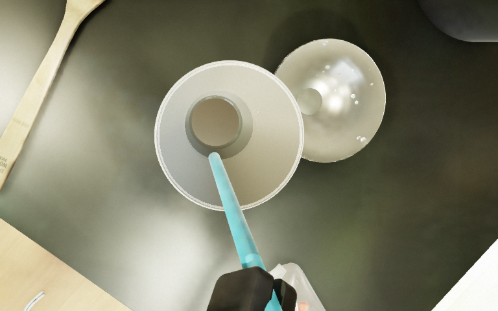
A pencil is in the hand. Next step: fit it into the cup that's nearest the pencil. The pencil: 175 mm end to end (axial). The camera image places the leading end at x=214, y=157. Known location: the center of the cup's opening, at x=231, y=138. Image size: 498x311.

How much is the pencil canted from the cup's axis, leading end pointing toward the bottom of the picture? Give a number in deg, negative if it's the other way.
-9.9
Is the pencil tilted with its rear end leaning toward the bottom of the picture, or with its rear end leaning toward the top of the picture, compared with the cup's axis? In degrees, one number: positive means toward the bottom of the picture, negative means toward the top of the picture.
9.9
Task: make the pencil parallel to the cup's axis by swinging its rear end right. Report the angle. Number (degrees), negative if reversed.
-3.5
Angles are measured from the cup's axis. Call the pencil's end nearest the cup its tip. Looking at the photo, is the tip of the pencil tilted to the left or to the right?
To the left.
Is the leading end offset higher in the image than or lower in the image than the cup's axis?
lower
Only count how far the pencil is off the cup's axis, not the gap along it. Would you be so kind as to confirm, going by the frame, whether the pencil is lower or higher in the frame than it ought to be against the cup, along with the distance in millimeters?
Lower, 12 mm
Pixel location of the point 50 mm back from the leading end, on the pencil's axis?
x=225, y=188
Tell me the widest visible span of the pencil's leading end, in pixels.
11 px
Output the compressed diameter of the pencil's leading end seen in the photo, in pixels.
11 px
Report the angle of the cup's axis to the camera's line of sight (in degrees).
8.6°
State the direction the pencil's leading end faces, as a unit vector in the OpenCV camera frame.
[-0.21, -0.32, 0.92]
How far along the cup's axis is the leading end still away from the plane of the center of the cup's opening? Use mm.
Can't tell exactly when looking along the axis: probably 0 to 8 mm. A look from the side would settle it.
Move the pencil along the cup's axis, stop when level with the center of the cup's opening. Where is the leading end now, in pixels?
x=213, y=156
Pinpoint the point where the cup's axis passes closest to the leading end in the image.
x=232, y=138
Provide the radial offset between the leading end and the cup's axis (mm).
16 mm
